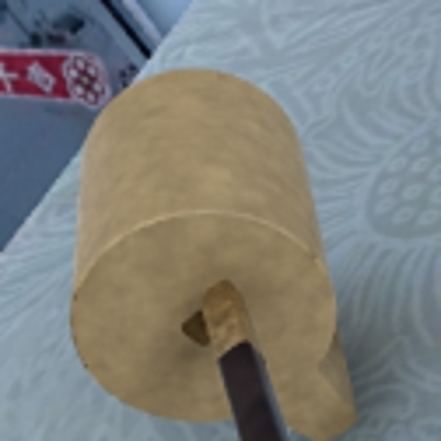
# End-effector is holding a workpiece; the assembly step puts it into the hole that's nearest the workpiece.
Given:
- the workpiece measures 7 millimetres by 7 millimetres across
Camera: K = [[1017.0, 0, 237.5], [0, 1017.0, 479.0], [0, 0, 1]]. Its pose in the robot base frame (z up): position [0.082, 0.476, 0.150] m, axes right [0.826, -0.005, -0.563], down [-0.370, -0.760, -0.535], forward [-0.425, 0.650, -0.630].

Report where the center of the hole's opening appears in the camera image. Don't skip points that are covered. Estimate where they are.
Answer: x=204, y=327
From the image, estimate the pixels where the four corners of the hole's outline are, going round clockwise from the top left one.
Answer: x=177, y=328, x=205, y=305, x=232, y=327, x=204, y=349
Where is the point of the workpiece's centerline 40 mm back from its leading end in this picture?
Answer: x=260, y=424
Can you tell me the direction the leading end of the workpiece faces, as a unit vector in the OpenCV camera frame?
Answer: [-0.17, -0.64, 0.75]
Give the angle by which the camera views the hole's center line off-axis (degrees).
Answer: 38°
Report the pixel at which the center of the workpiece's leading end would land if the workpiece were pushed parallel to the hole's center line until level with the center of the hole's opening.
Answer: x=220, y=289
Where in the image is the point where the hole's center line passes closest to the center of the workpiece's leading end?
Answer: x=205, y=335
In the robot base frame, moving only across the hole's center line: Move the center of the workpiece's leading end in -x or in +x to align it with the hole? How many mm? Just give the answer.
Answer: -x, 7.8 mm
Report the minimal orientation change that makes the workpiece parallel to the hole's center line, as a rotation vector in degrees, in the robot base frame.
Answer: [2, 0, -8]
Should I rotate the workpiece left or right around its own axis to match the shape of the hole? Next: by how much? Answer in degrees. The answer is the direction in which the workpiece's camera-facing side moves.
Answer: Hard to tell from this view: probably between 11° left and 18° right. I'd look again from closer, or from another side.
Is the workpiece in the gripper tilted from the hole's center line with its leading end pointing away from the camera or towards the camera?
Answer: away
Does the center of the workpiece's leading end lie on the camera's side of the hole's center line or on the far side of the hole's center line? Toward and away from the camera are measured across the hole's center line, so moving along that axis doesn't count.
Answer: camera's side
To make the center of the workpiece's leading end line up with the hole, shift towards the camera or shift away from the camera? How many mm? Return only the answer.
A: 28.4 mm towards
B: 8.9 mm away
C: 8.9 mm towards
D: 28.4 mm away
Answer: B
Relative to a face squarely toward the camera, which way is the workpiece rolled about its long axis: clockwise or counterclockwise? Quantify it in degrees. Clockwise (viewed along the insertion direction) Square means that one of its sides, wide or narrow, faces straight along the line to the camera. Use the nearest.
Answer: Hard to tell from this view: probably between 17° counterclockwise and 46° counterclockwise. I'd look again from closer, or from another side.
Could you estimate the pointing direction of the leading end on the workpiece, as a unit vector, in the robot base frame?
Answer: [-0.22, 0.98, -0.03]
